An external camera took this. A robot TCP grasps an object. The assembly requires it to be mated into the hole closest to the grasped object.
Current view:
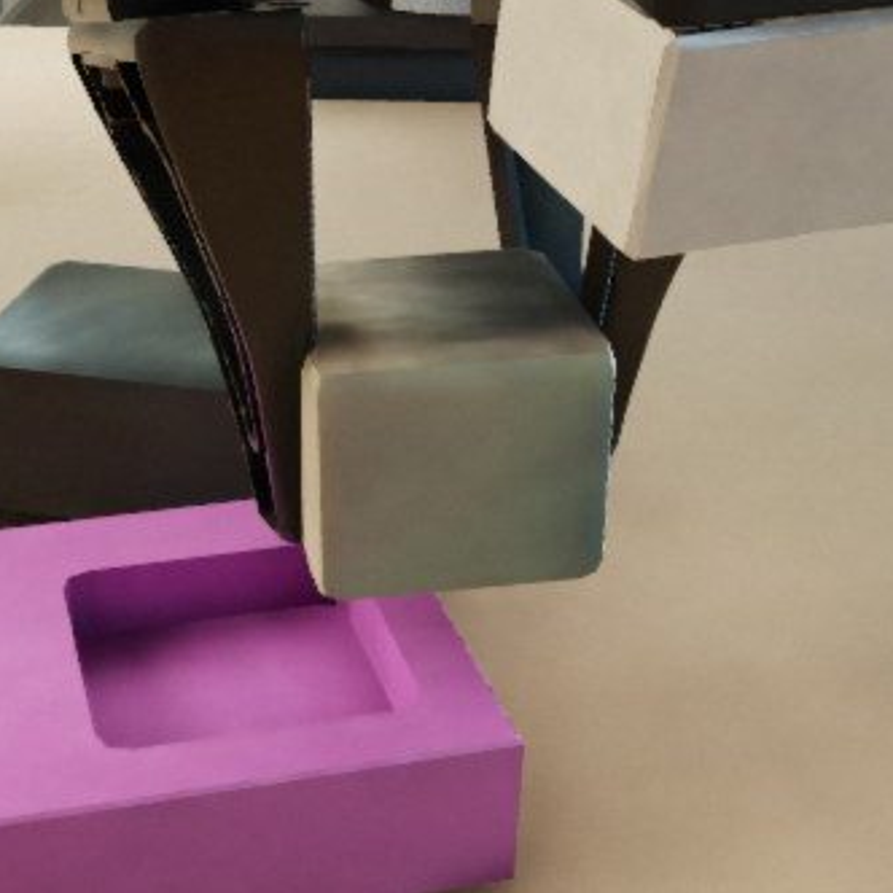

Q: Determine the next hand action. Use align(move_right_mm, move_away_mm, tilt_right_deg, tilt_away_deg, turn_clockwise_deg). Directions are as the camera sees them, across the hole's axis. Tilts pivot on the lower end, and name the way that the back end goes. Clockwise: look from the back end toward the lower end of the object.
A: align(-28.9, -8.2, 2, 0, -6)
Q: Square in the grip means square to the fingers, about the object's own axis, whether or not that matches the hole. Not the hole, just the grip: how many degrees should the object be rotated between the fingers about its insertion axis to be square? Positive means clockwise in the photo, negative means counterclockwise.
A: -8°
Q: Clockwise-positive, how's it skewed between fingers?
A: +8°
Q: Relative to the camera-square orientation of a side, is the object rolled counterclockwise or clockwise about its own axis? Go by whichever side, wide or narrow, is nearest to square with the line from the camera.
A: counterclockwise
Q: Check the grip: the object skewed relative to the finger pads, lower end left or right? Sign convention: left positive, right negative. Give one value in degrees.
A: 0
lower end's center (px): (434, 526)
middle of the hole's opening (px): (232, 635)
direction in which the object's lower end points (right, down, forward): [0.03, 0.90, 0.44]
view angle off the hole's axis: 56 degrees
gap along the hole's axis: 14 mm
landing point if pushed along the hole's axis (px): (431, 607)
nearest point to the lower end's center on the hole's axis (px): (230, 553)
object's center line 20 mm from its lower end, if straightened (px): (440, 401)
